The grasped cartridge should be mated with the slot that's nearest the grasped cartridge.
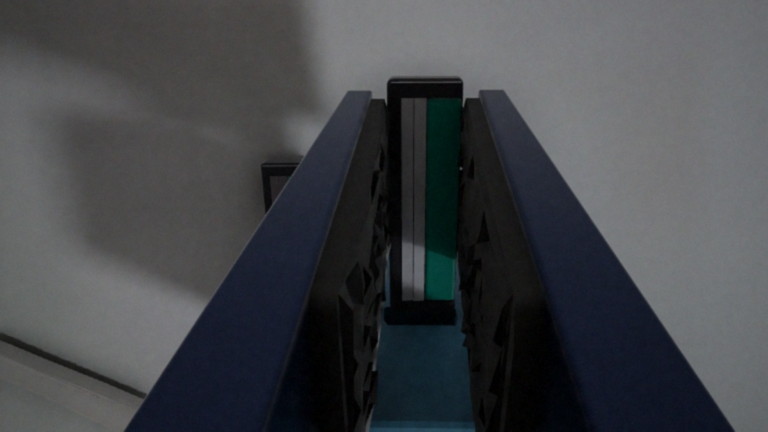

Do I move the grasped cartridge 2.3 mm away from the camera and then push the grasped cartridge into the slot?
No. That move goes the wrong way. Tilt the grasped cartridge's back end 2° away from the camera, pivoting on its leading end. Twist it 2° counterclockwise, as seen from its back end. Move the grasped cartridge 2.3 mm towards the camera. Then push it straight in.
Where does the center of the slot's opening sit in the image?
[420, 315]
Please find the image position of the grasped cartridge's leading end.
[422, 307]
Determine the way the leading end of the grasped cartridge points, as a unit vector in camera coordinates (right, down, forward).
[0.02, 0.92, 0.38]
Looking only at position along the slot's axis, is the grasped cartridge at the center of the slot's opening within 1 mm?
yes
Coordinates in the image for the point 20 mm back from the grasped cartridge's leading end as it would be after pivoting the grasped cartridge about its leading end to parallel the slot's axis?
[424, 195]
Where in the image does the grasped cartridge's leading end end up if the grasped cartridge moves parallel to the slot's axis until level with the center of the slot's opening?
[422, 308]
